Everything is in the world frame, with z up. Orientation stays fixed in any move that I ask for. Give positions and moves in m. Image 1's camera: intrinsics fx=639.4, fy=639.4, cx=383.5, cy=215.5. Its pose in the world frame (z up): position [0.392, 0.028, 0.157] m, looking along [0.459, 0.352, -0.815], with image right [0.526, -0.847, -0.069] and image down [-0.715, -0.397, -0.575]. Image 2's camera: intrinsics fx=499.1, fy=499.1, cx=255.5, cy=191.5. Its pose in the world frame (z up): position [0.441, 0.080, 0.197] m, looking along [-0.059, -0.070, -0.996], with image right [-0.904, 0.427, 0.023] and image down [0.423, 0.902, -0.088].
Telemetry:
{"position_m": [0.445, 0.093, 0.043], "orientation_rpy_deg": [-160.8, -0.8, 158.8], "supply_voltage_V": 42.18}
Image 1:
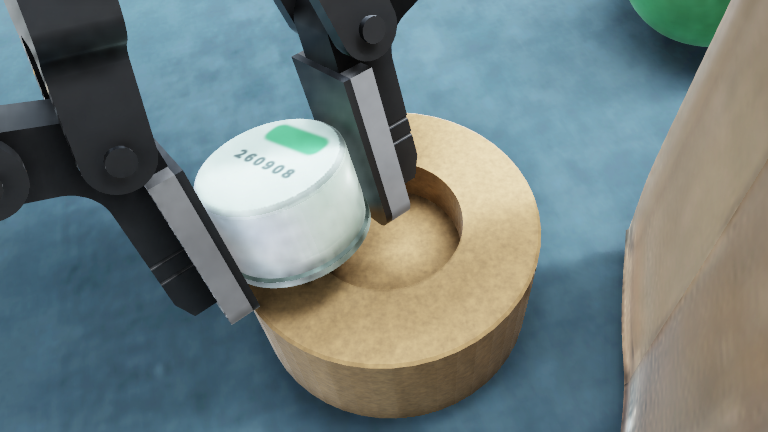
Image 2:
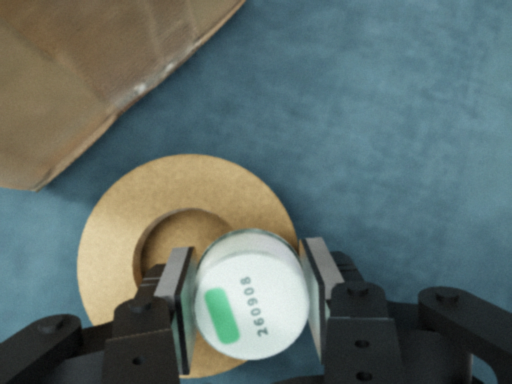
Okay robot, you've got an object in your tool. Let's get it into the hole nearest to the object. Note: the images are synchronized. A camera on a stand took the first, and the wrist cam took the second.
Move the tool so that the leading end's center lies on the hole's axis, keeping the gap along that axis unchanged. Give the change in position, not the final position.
[0.016, -0.013, 0.000]
